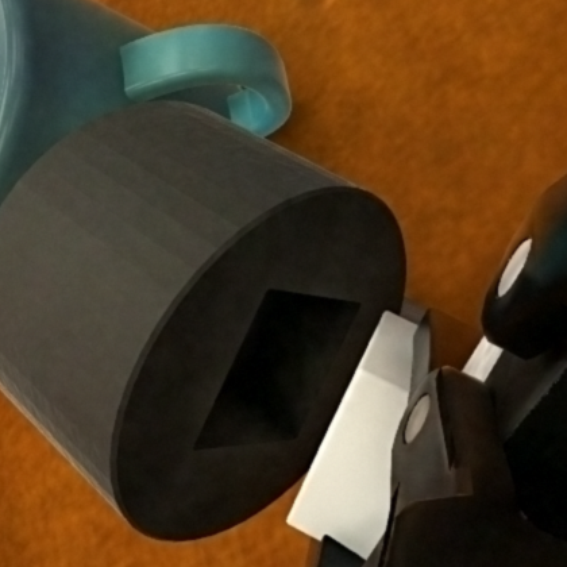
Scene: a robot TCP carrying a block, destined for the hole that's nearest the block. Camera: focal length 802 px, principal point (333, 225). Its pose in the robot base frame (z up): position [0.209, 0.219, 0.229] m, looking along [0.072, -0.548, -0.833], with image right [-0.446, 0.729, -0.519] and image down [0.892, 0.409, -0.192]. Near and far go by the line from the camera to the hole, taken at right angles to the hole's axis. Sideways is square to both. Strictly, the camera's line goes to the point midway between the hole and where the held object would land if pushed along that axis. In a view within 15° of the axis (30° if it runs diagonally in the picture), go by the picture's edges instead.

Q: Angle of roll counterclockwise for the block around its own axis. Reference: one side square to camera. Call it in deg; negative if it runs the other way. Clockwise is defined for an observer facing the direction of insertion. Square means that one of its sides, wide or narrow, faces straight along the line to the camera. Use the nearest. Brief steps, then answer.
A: Across its leading end, its midline runs from (305, 477) to (373, 335)
Square to the camera, that would run from (300, 489) to (375, 330)
So it's rolled about 27° counterclockwise
Answer: +27
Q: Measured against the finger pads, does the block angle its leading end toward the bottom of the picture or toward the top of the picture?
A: down
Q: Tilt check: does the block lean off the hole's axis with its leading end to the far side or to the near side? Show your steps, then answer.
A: If it were straight, the block would be seen about 64° from end-on
It's seen about 90° from end-on
Its rear end leans 90 - 64 = 26° to the far side, so its leading end points to the near side
Answer: near side
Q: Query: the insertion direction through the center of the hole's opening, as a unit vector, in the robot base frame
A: [0.00, -1.00, 0.00]
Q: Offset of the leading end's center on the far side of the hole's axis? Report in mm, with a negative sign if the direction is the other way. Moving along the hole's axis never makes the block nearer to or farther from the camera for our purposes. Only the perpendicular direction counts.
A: -0.2
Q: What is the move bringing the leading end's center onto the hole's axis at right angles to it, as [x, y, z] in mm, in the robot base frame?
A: [0.4, 0.0, -0.1]
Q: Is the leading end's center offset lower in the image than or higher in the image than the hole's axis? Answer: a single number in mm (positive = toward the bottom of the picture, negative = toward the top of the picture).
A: -0.4
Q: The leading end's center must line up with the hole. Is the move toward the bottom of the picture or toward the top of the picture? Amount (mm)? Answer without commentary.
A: down, 0.4 mm
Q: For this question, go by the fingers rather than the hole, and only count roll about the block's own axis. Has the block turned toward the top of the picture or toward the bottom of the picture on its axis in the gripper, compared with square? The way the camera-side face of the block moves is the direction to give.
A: down
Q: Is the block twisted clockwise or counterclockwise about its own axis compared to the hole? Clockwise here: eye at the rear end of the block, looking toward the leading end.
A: counterclockwise
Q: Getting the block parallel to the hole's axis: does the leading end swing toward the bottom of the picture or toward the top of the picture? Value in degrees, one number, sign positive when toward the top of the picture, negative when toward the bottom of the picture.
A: +10
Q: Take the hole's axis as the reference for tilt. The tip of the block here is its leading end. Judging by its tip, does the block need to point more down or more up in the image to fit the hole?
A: up
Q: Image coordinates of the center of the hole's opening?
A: (283, 371)
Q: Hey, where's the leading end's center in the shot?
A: (338, 408)
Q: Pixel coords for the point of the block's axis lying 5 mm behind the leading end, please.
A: (370, 424)
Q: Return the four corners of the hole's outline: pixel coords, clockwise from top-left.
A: (267, 288), (362, 302), (296, 439), (191, 450)
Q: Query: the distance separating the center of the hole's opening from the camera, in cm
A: 12.1 cm
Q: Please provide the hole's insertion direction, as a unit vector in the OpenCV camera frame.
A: [-0.73, -0.41, 0.55]
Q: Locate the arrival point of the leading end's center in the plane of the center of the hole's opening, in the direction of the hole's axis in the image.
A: (284, 368)
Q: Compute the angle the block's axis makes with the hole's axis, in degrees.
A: 28 degrees
